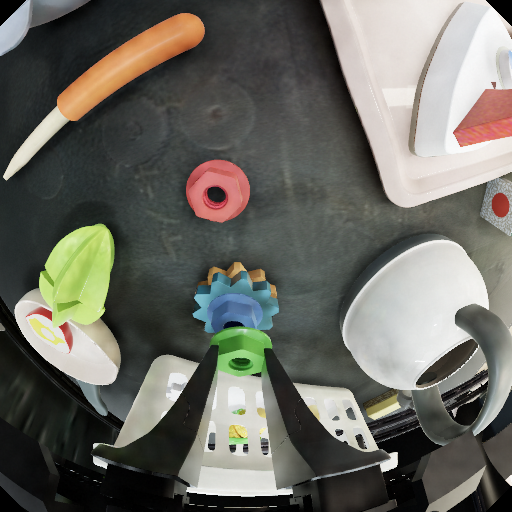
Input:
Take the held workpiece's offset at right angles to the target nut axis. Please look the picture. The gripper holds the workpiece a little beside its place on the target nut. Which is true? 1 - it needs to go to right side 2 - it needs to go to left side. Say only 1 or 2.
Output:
2
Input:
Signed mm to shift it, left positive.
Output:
4 mm
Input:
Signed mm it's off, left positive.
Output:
-4 mm
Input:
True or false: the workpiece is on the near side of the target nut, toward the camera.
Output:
False
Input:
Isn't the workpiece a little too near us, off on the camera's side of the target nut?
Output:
No
